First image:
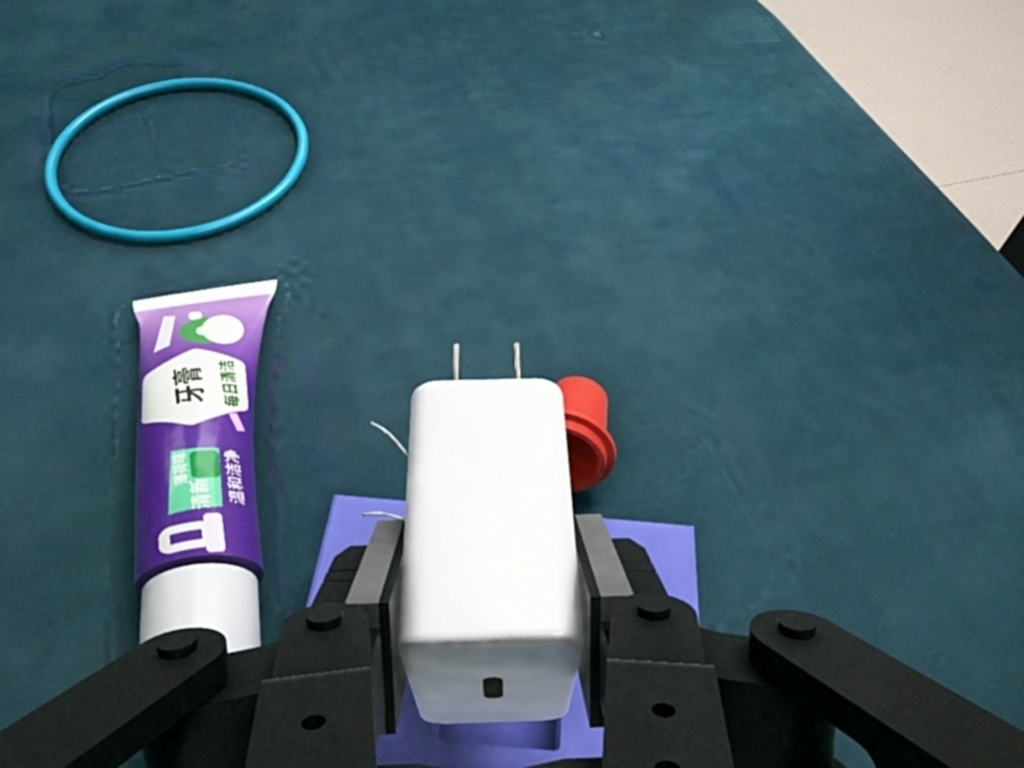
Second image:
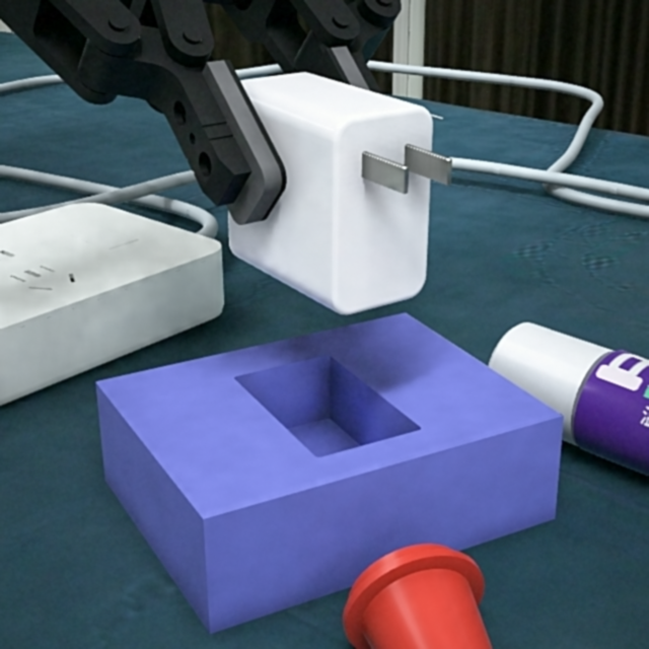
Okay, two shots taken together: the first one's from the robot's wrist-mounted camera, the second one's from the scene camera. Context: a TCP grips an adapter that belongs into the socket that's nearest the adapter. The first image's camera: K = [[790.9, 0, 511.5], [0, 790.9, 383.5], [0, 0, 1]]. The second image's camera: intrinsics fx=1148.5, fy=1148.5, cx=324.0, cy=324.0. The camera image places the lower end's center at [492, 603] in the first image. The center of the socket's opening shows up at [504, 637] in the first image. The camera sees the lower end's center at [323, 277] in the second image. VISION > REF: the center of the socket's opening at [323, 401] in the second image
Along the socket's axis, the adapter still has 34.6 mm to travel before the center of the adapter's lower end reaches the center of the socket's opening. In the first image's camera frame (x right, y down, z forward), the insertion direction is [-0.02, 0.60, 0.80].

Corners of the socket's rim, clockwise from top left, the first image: [457, 539], [569, 549], [559, 751], [430, 738]
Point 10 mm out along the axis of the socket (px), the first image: [505, 623]
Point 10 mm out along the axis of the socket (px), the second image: [323, 369]
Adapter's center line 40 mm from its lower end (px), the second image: [325, 129]
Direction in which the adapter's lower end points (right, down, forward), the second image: [-0.01, 0.92, 0.40]
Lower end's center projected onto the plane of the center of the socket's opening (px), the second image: [324, 393]
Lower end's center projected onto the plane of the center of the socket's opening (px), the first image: [492, 653]

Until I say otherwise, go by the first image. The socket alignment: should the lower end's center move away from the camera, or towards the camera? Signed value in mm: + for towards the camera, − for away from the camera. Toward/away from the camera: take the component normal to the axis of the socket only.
-4.2

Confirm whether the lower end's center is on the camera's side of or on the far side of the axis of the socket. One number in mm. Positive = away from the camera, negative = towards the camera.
-4.2

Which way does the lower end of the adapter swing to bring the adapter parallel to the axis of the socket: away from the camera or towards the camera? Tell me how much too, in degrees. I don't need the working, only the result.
0°

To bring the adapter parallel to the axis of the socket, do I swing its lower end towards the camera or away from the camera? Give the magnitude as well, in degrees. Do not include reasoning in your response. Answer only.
0°

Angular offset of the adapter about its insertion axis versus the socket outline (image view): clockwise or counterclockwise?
counterclockwise

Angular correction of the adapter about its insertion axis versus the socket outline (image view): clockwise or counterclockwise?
clockwise
